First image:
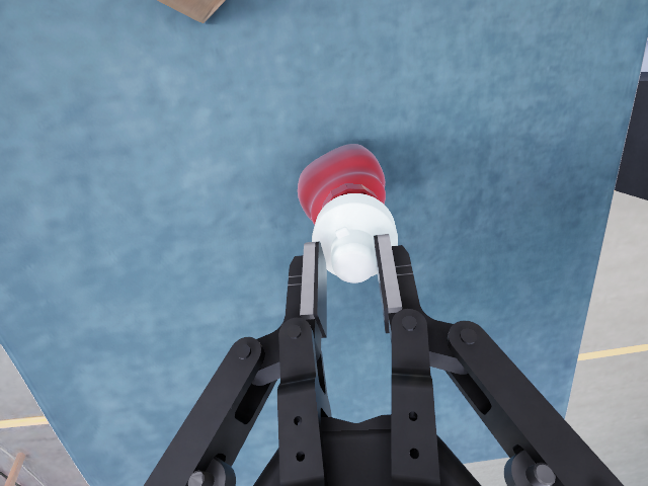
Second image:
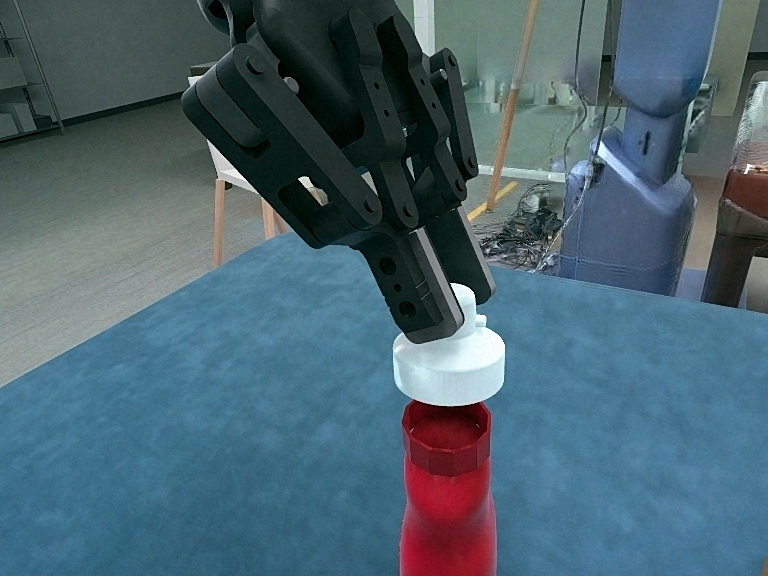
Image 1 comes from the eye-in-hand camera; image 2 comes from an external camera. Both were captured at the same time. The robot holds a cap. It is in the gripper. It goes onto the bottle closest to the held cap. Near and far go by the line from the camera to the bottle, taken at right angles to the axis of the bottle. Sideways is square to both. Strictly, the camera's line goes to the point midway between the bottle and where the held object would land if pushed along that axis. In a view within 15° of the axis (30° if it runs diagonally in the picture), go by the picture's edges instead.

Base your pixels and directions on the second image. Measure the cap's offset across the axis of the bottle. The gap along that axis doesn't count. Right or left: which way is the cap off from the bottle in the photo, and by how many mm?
Right, 1.3 mm
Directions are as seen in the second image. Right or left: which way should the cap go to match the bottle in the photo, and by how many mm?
Left, 1.3 mm
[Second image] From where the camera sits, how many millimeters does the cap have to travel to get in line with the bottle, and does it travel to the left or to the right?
1.3 mm, to the left
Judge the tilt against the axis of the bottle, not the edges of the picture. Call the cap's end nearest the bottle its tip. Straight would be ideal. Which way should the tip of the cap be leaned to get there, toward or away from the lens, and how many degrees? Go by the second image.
Away from the lens, 9°
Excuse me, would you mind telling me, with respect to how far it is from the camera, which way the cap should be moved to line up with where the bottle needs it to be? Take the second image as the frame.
Nearer the camera
